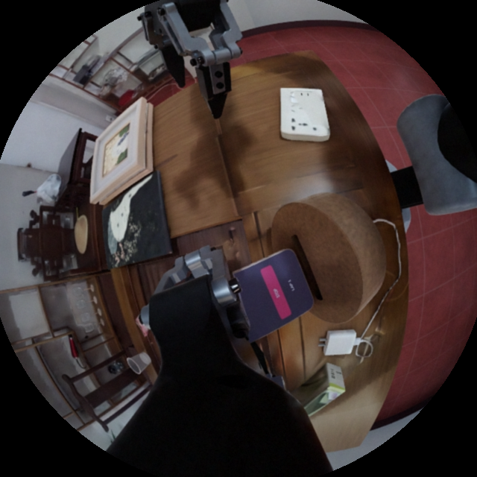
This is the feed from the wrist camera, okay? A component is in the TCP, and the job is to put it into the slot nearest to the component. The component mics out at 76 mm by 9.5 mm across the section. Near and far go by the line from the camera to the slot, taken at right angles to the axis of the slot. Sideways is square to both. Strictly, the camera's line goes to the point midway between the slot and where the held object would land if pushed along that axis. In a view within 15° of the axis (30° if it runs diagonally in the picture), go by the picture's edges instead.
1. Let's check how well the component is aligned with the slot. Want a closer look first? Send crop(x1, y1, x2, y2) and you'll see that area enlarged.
crop(200, 180, 340, 320)
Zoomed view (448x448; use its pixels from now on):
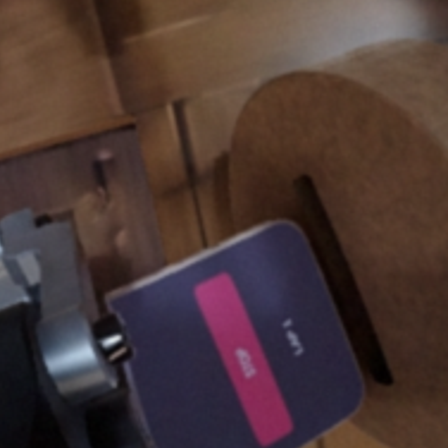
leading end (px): (333, 308)
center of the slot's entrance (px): (345, 284)
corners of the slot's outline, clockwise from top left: (290, 180), (308, 172), (395, 386), (374, 383)
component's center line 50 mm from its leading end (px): (209, 377)
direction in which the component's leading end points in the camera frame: [0.90, -0.37, 0.21]
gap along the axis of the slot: 3.1 mm
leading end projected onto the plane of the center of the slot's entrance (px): (339, 304)

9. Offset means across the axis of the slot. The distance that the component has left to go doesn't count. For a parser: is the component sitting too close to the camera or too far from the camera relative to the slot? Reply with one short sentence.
It is too far from the camera.

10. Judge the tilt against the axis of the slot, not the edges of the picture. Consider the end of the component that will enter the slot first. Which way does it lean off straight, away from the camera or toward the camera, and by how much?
Toward the camera, 3°

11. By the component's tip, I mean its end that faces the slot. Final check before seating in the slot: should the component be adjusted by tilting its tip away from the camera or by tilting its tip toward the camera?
It should be adjusted by tilting its tip 3° away from the camera.
